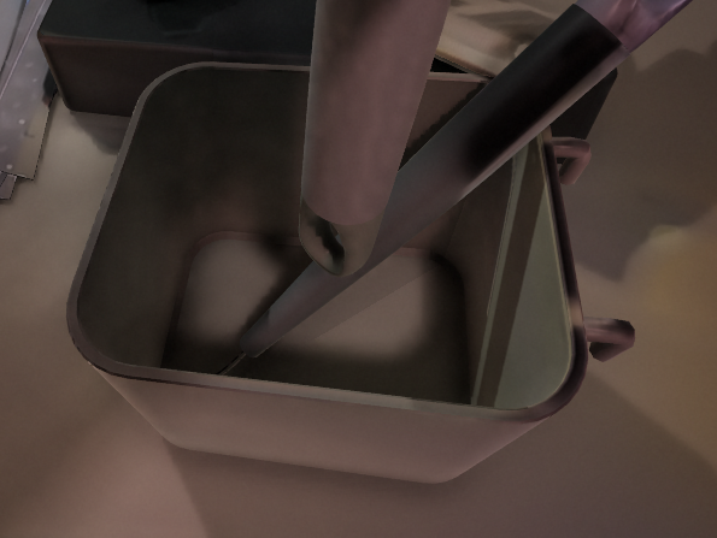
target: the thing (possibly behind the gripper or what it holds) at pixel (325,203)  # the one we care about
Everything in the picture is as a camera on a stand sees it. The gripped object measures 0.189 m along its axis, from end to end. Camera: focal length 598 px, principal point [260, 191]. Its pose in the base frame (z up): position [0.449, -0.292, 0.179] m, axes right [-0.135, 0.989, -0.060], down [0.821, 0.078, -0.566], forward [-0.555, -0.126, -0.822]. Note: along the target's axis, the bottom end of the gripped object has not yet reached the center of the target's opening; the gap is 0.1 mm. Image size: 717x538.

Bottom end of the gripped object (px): [331, 259]
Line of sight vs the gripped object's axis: 27°
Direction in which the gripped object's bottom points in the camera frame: [0.01, 0.55, 0.84]
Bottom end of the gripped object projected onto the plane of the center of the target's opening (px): [331, 260]

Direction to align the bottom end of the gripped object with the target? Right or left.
Left

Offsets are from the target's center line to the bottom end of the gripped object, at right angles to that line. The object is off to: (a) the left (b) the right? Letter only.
b

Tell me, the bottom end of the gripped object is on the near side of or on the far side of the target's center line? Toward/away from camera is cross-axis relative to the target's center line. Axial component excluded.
Near side

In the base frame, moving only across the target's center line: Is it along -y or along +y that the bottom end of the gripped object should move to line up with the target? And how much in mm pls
2.1 mm -y

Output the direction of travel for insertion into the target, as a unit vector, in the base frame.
[0.00, 0.00, -1.00]

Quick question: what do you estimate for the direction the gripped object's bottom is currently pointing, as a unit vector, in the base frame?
[-0.02, -0.05, -1.00]

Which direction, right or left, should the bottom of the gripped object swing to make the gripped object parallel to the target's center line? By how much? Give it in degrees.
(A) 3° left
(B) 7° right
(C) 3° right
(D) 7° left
C

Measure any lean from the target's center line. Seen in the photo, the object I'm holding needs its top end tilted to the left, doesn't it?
Yes

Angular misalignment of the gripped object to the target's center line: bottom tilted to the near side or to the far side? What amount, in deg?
1° to the far side

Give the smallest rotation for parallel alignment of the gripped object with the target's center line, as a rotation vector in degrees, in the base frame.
[3, -1, 0]
